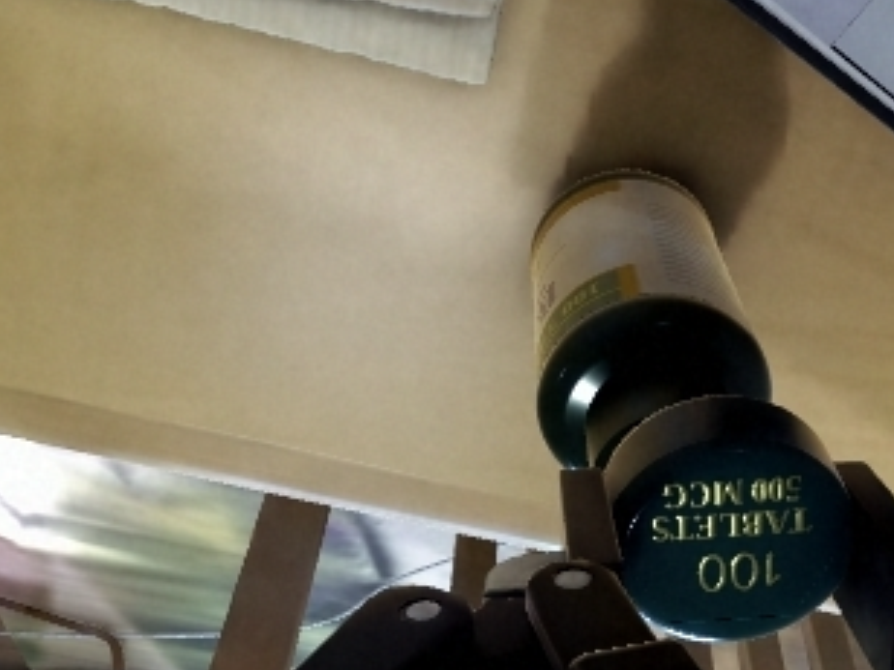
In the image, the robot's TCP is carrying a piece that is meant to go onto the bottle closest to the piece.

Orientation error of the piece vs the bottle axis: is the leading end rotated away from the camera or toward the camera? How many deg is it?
Away, 4°
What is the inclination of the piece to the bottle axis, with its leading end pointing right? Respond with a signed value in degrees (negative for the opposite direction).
+1
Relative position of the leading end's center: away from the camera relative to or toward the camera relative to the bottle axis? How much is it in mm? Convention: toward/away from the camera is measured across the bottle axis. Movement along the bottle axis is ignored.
Toward, 11 mm
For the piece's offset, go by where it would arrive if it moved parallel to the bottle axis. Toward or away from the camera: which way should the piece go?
Away from the camera
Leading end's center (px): [716, 494]
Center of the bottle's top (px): [670, 477]
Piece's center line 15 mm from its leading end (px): [730, 550]
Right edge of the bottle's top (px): [750, 459]
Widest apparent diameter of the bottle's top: 160 px
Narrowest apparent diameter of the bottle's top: 124 px
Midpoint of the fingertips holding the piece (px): [709, 514]
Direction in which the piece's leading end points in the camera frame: [0.00, -0.46, 0.89]
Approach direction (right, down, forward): [-0.04, -0.52, 0.85]
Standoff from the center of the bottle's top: 20 mm
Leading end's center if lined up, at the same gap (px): [686, 550]
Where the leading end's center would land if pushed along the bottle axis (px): [697, 423]
